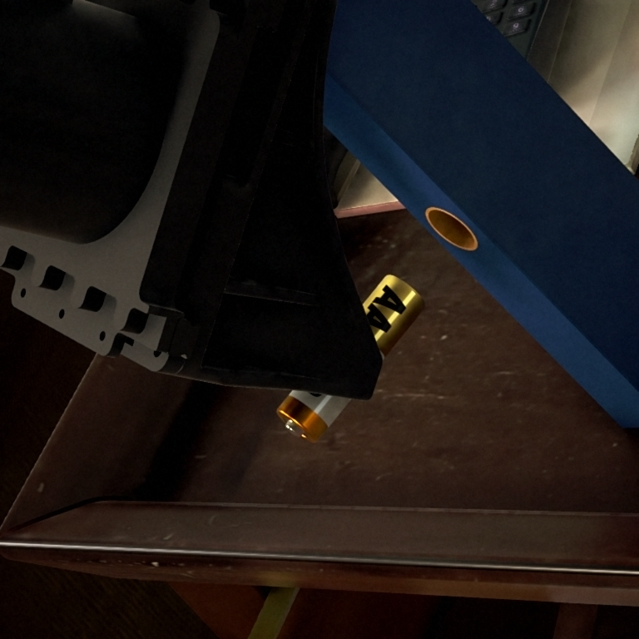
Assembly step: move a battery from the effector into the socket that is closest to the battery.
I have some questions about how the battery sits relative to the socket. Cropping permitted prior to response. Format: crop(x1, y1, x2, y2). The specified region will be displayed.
crop(160, 190, 480, 510)
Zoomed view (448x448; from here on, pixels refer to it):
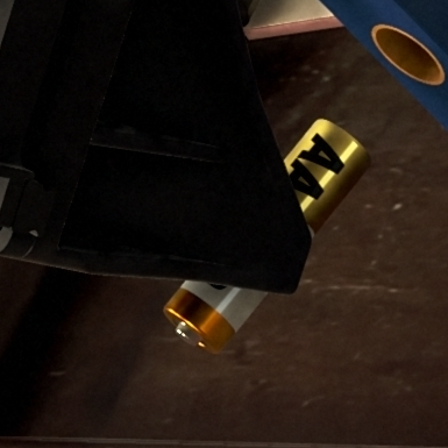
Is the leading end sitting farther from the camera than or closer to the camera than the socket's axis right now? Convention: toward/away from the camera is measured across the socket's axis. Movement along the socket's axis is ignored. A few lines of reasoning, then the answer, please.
Leading end at [345, 140], socket at [407, 54]
Gap along the axis ≈ 23.7 mm
Pushed straight in, it lands at [414, 51]
Its miss has a component of 6.3 px closer to the camera
Scale that way ≈ 1.94 px/mm
Offset = 6.3 / 1.94 = 3.2 mm
So: closer
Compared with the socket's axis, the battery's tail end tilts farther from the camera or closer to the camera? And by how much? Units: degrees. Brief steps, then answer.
Leading end at [345, 140]
50 mm back along its center line: [185, 337]
If it were straight, that would be at [194, 335]
The difference has a component of 8.8 px farther from the camera
At about 1.44 px/mm, that's 8.8 / 1.44 = 6.1 mm
Its tail end leans asin(6.1 / 50) = 7° that way, so its leading end points closer to the camera
So: farther, 7 degrees
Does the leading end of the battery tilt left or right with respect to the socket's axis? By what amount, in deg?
right, 1 degree
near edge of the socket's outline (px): [417, 42]
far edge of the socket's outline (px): [398, 66]
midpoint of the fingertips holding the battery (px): [276, 251]
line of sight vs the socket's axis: 68 degrees
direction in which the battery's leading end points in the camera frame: [0.62, -0.76, 0.20]
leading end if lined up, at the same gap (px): [339, 143]
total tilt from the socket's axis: 7 degrees
